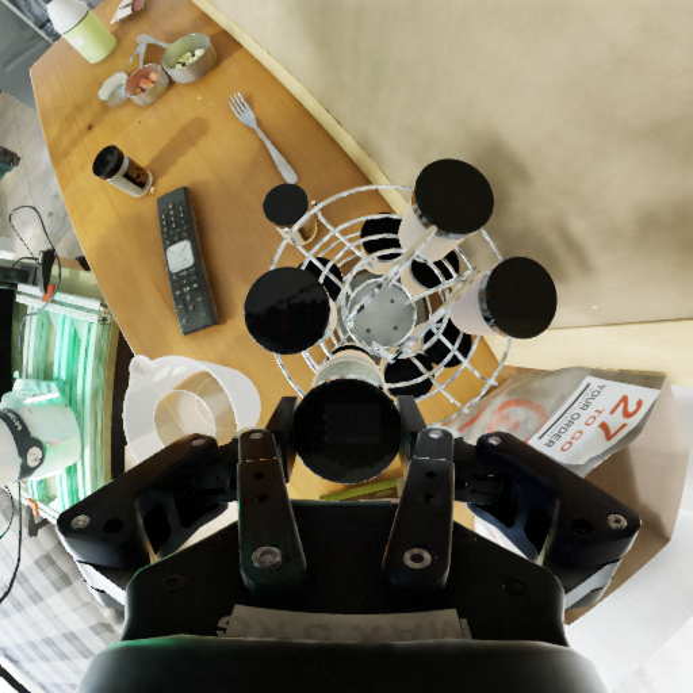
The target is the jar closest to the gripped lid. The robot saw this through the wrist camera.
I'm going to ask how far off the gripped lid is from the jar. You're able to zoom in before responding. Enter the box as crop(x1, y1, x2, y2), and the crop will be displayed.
crop(250, 290, 460, 500)
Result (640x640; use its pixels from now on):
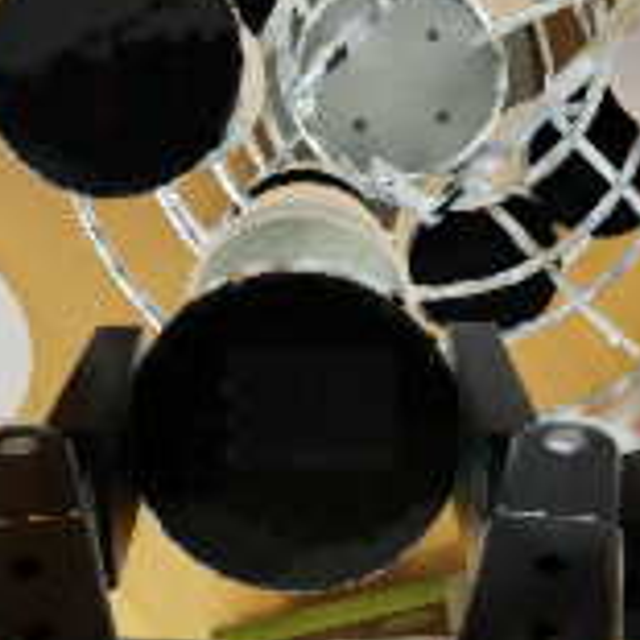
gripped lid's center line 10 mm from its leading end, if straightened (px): (294, 435)
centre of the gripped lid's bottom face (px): (296, 415)
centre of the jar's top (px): (299, 319)

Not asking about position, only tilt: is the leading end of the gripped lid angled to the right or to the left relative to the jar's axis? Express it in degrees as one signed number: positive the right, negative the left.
0

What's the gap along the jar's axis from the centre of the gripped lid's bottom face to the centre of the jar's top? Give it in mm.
Can't tell exactly when looking along the axis: roughly 29 to 49 mm. A side view would settle it.
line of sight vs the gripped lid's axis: 16 deg

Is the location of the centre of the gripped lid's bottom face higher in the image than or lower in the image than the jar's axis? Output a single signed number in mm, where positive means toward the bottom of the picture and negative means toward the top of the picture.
6.4
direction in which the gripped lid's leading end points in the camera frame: [0.04, -0.04, 1.00]
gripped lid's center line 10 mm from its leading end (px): (294, 435)
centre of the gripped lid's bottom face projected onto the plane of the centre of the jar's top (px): (302, 354)
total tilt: 0 deg
